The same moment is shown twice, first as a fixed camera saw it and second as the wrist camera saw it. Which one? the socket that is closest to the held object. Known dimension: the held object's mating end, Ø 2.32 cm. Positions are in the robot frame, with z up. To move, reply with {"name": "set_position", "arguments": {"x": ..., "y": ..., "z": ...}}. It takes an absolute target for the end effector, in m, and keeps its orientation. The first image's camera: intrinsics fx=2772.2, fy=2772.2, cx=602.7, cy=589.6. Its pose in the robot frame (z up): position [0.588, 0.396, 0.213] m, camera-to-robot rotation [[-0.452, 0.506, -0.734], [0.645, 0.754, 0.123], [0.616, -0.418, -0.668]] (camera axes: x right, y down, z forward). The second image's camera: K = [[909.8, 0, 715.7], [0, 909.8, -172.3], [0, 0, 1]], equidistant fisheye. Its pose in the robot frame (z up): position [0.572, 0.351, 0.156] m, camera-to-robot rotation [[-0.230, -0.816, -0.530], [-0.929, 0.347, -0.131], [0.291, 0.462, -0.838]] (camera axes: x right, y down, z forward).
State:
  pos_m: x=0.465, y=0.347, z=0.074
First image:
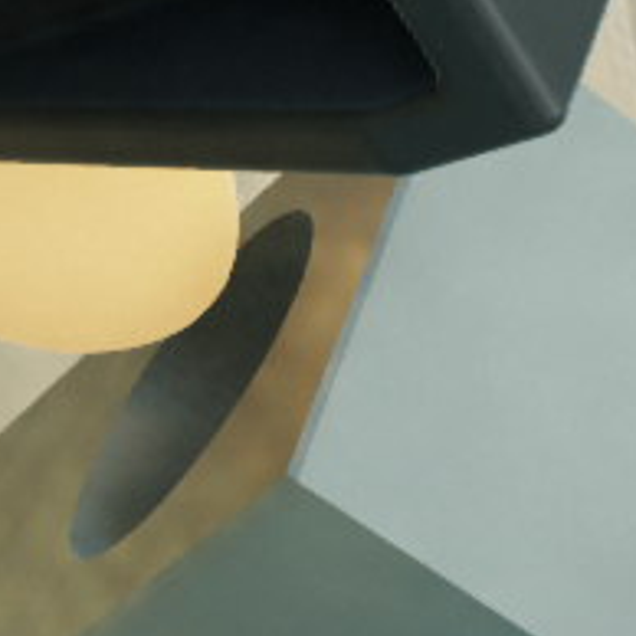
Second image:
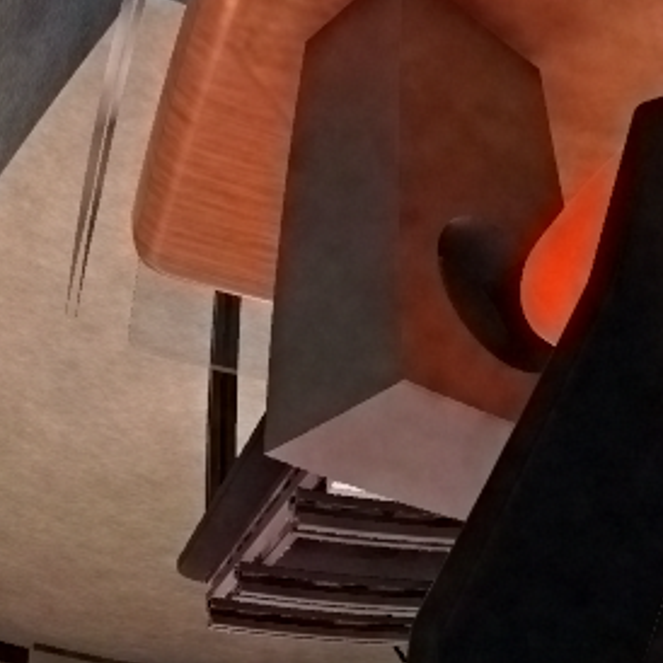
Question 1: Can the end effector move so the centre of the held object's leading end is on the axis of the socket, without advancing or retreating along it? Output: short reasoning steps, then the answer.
Now at x=0.465, y=0.347, z=0.074
Move by x=0.003, y=0.001, z=-0.005
x: 0.465 + 0.003 = 0.468
y: 0.347 + 0.001 = 0.348
z: 0.074 - 0.005 = 0.069
So: {"name": "set_position", "arguments": {"x": 0.468, "y": 0.348, "z": 0.069}}
